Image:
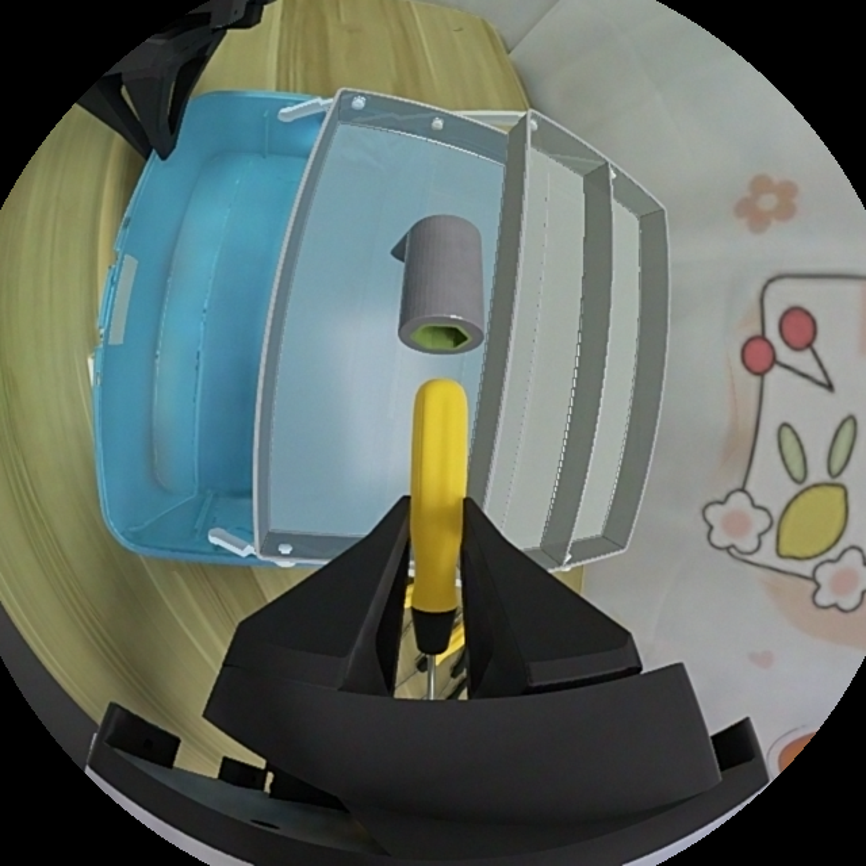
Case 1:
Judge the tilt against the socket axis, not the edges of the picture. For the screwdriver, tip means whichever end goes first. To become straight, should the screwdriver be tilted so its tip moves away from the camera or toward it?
It should be tilted so its tip moves away from the camera.
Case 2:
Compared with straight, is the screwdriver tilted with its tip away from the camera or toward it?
It's tilted with its tip toward the camera.
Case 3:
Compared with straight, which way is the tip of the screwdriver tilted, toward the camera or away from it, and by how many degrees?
Toward the camera, 1.8°
